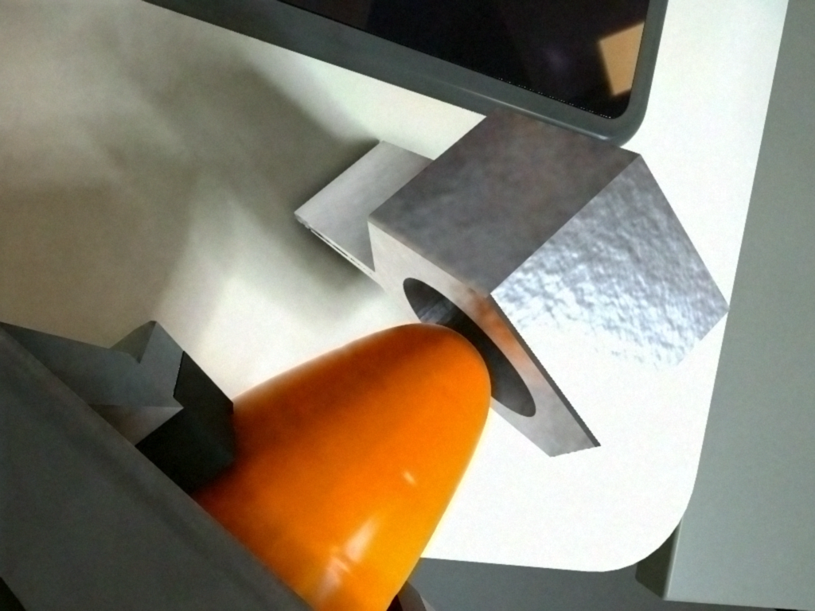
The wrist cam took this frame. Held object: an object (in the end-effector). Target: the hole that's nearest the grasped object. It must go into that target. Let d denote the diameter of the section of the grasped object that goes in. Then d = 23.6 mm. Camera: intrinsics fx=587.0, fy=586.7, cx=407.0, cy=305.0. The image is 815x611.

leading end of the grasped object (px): (471, 345)
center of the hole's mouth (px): (465, 348)
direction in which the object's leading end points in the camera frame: [0.74, -0.65, 0.18]
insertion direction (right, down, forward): [0.73, -0.65, 0.20]
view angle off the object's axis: 78°
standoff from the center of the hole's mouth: 1 mm
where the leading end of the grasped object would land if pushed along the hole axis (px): (476, 341)
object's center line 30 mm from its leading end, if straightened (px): (312, 495)
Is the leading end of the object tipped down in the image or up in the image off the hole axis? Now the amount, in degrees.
0°
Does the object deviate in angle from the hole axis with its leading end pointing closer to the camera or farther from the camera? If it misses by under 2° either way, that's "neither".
neither
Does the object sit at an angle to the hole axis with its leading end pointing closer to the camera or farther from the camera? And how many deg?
closer, 1°
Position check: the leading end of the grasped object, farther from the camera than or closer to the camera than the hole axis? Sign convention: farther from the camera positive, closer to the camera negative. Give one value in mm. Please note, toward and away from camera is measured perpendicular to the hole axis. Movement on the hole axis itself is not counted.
-8
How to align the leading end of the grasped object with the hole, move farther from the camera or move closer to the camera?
farther
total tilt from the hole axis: 1°
